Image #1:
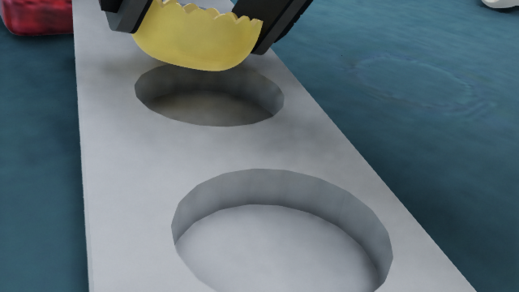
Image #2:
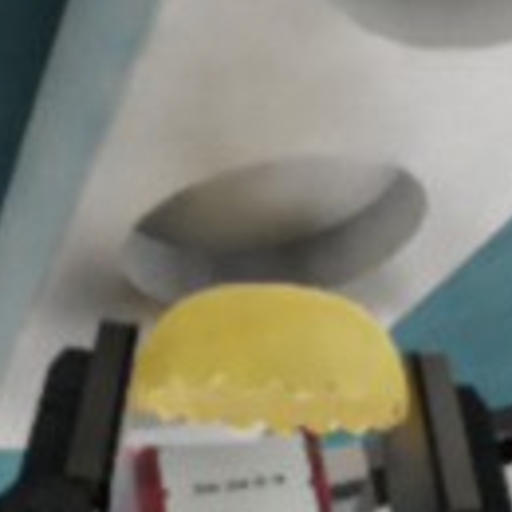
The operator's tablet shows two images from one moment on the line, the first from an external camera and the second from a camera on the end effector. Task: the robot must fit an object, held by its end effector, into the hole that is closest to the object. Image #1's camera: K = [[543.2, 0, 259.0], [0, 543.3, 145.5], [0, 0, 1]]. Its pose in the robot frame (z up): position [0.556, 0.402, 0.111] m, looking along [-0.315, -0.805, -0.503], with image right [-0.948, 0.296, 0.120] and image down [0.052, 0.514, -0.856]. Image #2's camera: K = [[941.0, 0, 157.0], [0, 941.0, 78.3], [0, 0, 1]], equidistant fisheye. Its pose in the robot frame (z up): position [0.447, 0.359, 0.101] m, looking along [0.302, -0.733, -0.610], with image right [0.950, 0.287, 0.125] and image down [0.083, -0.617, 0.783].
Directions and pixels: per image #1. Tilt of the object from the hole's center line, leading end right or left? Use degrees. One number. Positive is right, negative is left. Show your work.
Leading end at x=186, y=62
10 mm back along its center line: x=191, y=34
If it were straight, that would be at x=187, y=35
The difference has a component of 3.6 px right
At about 2.91 px/mm, that's 3.6 / 2.91 = 1.2 mm
Its rear end leans asin(1.2 / 10) = 7° that way, so its leading end points left
Answer: -7
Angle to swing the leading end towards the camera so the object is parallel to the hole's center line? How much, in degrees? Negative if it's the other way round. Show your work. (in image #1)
If it were straight, the object would be seen about 68° from end-on
It's seen about 83° from end-on
Its rear end leans 83 - 68 = 15° away from the camera, so its leading end points towards the camera
Answer: -15
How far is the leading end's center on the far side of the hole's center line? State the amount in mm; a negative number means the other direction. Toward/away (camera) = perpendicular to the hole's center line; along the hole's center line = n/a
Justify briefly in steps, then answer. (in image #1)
Image #1: leading end at x=186, y=62, hole at x=210, y=90
Image #2: leading end at x=275, y=303, hole at x=276, y=241
Let g be the gap along the axis, d the offset away from image #1's camera, and s the offset to the right in image #1
s ≈ -9.1 mm
In image #1 it looks 8.9 mm out along the axis: 0.91 g + 0.42 d + 0.01 s = 8.9
In image #2 it looks -2.4 mm across the axis (right is positive): -0.67 d - 0.74 s = -2.4
Solving: g = 3.6 mm, d = 13.6 mm
Answer: 13.6
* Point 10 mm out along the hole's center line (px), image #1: x=213, y=62
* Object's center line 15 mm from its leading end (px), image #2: x=268, y=387
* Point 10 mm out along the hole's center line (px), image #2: x=288, y=297
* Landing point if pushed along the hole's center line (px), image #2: x=271, y=285
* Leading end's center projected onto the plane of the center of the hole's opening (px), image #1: x=185, y=71
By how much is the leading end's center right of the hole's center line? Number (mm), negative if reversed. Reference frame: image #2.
-2.3
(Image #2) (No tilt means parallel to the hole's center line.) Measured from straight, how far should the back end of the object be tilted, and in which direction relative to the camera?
7°, toward the camera
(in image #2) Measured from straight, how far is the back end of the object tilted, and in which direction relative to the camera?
7°, away from the camera
